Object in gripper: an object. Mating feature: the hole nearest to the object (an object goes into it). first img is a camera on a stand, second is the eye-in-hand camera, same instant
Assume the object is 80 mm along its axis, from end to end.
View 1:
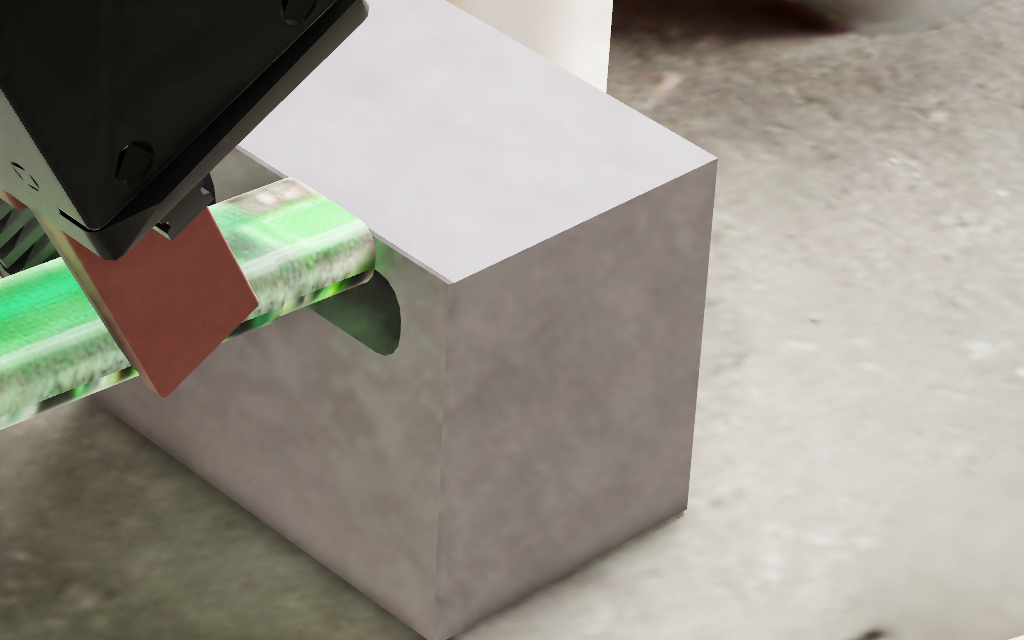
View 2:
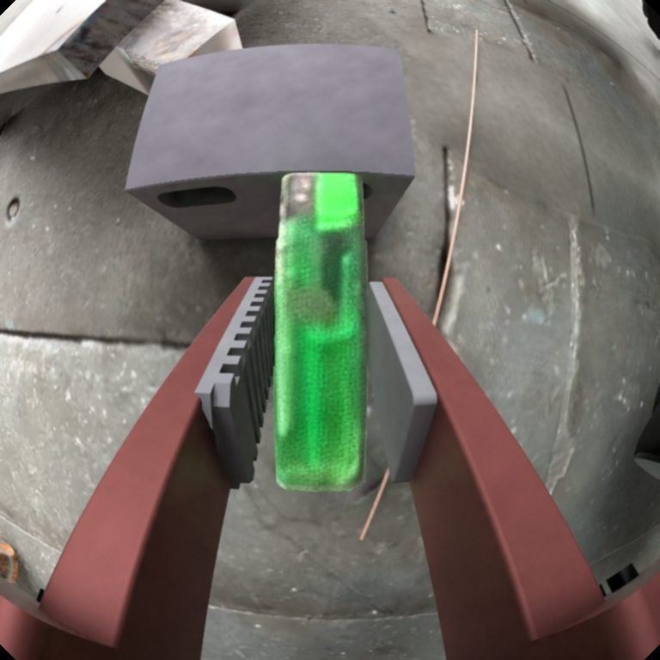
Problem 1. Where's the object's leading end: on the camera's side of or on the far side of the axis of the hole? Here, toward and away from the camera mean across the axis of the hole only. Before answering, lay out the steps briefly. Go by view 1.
View 1: leading end at (325, 229), hole at (341, 288)
View 2: leading end at (322, 182), hole at (329, 191)
Let g be the gap along the axis, d the offset away from view 1's camera, and s the offset downward in view 1
s ≈ -8.8 mm
In view 1 it looks -1.6 mm out along the axis: 0.83 g + 0.56 d = -1.6
In view 2 it looks -1.9 mm across the axis (right is positive): -0.77 d + 0.64 s = -1.9
Solving: g = 1.3 mm, d = -4.8 mm
Answer: camera's side
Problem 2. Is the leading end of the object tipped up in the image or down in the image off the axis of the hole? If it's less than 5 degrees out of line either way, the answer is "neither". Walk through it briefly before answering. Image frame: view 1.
Leading end at (325, 229)
50 mm back along its center line: (52, 333)
If it were straight, that would be at (52, 353)
The difference has a component of 17.7 px up in the image
At about 7.23 px/mm, that's 17.7 / 7.23 = 2.4 mm
Its rear end leans asin(2.4 / 50) = 3° that way, so its leading end points down in the image
Answer: neither
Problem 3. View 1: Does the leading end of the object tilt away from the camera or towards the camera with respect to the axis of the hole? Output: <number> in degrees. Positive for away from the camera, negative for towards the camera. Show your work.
If it were straight, the object would be seen about 56° from end-on
It's seen about 54° from end-on
Its rear end leans 56 - 54 = 2° towards the camera, so its leading end points away from the camera
Answer: 2
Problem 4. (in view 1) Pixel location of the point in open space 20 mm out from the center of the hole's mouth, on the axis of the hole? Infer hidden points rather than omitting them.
(236, 337)
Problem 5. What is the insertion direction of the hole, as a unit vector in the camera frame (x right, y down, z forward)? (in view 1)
[0.73, -0.35, 0.58]
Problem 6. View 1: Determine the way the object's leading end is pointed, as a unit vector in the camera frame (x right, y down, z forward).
[0.73, -0.30, 0.62]
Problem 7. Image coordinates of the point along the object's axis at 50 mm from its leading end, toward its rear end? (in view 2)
(320, 370)
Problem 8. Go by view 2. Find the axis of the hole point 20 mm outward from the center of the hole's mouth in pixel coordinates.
(328, 254)
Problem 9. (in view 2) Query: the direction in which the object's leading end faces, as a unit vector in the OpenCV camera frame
[0.00, -1.00, 0.04]
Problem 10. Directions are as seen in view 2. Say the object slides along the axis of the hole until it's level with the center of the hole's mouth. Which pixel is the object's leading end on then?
(322, 177)
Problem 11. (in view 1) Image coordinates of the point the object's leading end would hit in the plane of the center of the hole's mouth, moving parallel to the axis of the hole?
(333, 226)
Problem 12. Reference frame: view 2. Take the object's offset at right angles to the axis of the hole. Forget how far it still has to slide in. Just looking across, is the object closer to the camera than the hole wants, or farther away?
closer
